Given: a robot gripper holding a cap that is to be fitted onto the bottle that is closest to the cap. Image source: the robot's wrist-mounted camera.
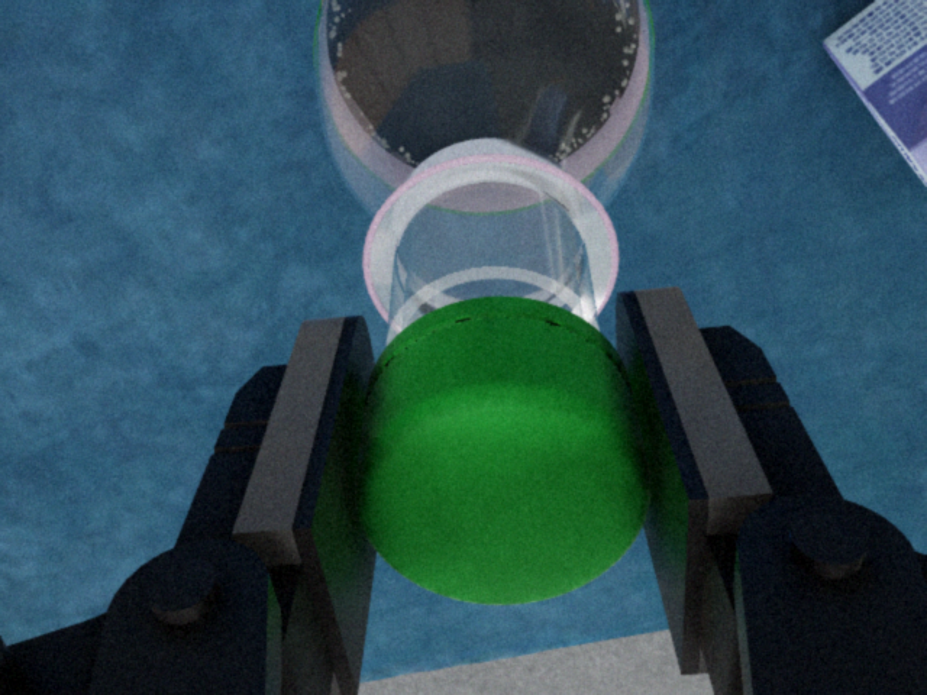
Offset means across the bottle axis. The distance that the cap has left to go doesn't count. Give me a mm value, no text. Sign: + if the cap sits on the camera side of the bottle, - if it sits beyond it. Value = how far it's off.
-4.9
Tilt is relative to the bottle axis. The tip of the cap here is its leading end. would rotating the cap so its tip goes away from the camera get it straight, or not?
no
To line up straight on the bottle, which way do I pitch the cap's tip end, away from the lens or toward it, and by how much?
Toward the lens, 7°
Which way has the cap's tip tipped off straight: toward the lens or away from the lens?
Away from the lens, by 7°.
